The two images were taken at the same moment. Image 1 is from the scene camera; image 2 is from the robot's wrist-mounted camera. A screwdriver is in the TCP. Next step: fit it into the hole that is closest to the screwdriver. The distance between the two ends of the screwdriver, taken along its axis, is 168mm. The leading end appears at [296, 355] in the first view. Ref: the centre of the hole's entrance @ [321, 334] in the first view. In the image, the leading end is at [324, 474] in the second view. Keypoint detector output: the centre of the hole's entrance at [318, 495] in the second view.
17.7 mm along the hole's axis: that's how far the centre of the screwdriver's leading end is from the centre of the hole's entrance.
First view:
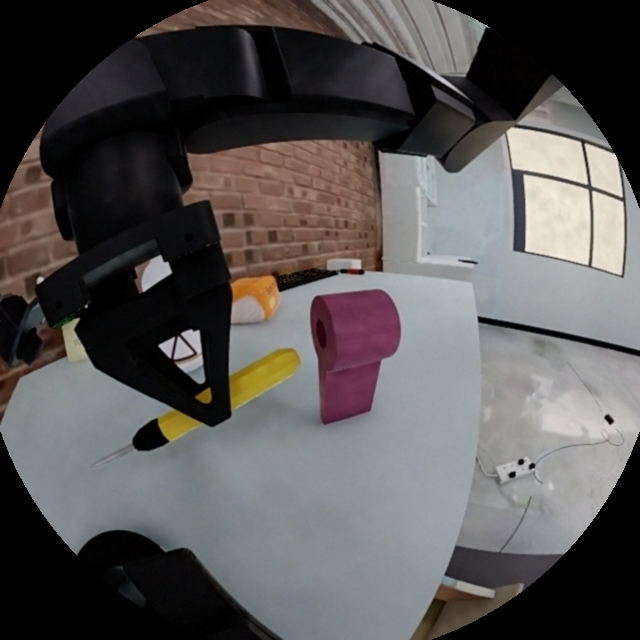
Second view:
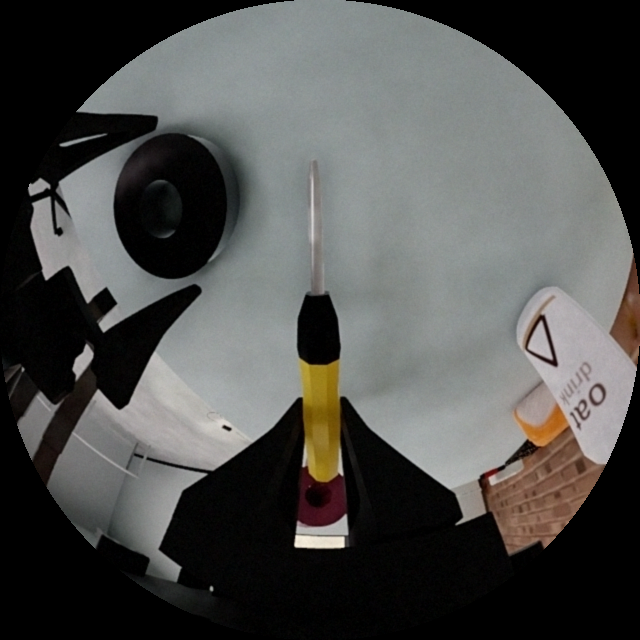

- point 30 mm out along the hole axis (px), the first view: [274, 341]
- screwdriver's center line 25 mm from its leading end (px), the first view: [262, 375]
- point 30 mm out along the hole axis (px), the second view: [330, 487]
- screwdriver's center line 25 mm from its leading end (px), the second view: [323, 455]
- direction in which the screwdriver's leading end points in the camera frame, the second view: [0.03, 0.93, 0.37]
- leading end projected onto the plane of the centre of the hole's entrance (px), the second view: [318, 480]
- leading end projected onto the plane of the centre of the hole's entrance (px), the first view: [322, 351]
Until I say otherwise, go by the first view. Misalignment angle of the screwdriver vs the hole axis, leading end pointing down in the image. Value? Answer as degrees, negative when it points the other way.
-19
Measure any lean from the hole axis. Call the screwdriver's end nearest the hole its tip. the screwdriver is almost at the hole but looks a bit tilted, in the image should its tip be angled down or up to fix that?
its tip should be angled down.
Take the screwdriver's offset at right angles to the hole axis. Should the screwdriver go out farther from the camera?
No
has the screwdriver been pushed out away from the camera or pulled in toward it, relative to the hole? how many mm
pushed out away from the camera, 4.7 mm
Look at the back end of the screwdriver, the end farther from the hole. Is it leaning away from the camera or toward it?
Toward it
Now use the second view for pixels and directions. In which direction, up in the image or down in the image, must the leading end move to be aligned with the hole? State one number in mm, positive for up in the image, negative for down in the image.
-12.0
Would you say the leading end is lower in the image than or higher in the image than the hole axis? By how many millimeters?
12.0 mm higher
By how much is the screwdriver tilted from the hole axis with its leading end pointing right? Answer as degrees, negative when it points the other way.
15
